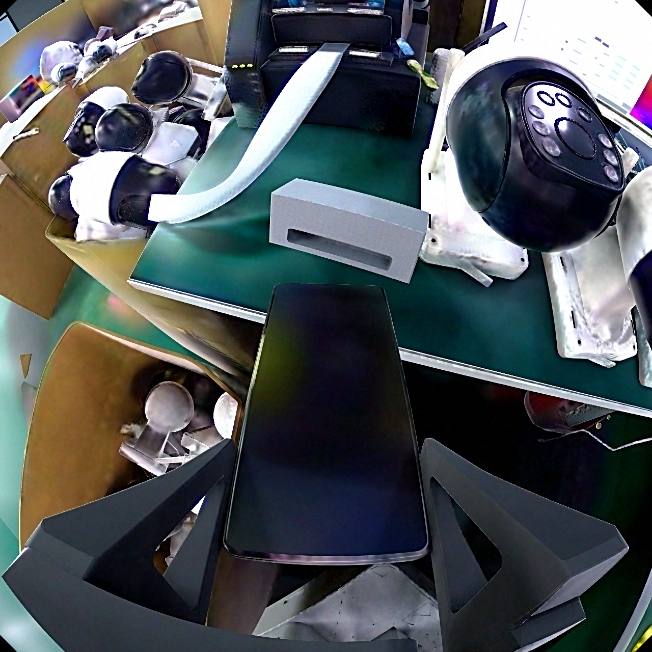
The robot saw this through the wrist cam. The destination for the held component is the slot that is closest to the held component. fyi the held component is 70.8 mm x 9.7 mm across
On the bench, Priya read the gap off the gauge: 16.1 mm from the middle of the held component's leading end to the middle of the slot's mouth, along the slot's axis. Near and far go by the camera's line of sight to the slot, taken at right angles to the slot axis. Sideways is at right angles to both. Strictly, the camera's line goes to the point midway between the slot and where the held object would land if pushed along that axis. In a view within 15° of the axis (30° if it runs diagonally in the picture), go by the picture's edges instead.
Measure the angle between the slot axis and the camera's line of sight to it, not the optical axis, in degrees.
31 degrees
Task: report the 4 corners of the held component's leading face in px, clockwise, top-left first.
x=277, y=281, x=380, y=284, x=379, y=296, x=278, y=293
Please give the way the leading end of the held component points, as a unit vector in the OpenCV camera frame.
[0.01, -0.65, 0.76]
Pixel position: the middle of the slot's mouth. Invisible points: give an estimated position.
x=337, y=248
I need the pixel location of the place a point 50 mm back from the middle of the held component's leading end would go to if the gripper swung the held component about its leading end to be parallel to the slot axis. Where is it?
x=299, y=339
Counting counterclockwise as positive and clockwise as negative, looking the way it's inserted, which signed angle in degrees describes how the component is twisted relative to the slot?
6°
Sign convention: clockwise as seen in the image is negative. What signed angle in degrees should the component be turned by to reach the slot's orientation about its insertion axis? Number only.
-6
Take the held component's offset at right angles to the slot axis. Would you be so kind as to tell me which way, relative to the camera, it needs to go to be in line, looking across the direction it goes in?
Toward the camera
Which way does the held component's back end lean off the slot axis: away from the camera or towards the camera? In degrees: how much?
towards, 9 degrees
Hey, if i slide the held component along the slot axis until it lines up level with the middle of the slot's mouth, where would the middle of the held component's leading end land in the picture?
x=336, y=276
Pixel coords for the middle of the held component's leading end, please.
x=329, y=288
